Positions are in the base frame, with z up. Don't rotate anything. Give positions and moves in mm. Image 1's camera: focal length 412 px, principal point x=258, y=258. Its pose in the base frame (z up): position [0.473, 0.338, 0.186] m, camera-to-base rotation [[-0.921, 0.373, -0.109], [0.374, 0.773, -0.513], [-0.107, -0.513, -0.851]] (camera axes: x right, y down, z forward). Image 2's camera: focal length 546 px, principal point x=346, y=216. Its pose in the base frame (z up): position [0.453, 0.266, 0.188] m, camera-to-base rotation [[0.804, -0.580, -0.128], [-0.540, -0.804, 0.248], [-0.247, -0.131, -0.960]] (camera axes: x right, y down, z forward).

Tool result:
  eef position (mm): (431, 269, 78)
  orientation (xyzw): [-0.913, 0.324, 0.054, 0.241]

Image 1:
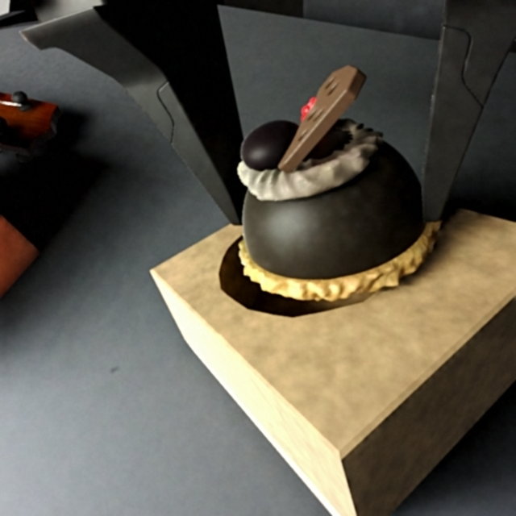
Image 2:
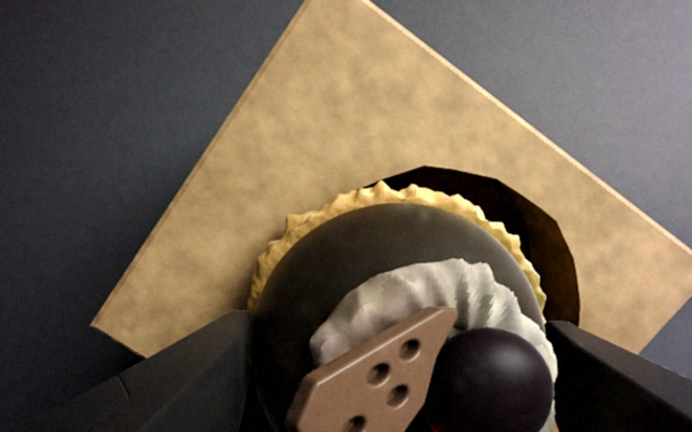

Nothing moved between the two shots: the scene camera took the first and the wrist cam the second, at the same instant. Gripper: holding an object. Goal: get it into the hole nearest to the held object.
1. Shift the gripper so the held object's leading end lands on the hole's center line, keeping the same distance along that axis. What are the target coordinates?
(439, 265, 76)
